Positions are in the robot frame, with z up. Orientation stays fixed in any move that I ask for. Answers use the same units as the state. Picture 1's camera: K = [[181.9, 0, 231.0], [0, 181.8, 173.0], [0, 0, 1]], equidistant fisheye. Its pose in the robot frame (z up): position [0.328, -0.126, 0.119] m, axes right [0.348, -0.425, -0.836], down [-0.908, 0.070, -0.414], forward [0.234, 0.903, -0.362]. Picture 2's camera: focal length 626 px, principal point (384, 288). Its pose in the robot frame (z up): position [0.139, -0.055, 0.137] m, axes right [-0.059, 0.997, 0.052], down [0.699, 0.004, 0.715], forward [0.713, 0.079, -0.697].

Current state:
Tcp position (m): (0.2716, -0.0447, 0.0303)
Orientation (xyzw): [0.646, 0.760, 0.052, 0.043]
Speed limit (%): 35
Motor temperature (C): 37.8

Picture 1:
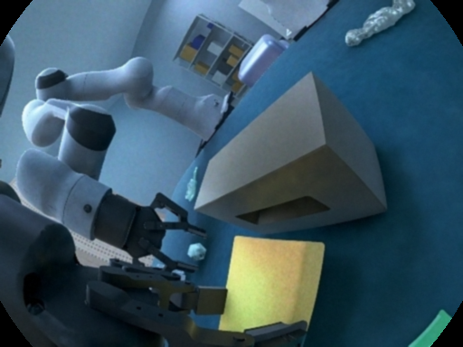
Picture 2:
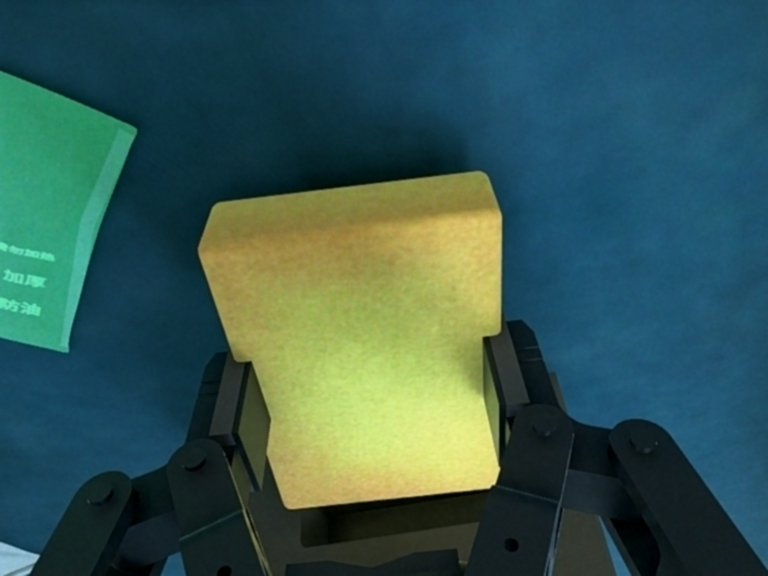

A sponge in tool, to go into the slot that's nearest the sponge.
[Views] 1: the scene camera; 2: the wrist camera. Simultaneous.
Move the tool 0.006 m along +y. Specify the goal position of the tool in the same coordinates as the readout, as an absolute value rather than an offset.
(0.2716, -0.0387, 0.0303)
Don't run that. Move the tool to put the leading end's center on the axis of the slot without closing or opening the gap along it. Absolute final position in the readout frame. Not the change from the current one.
(0.2716, -0.0445, 0.0304)
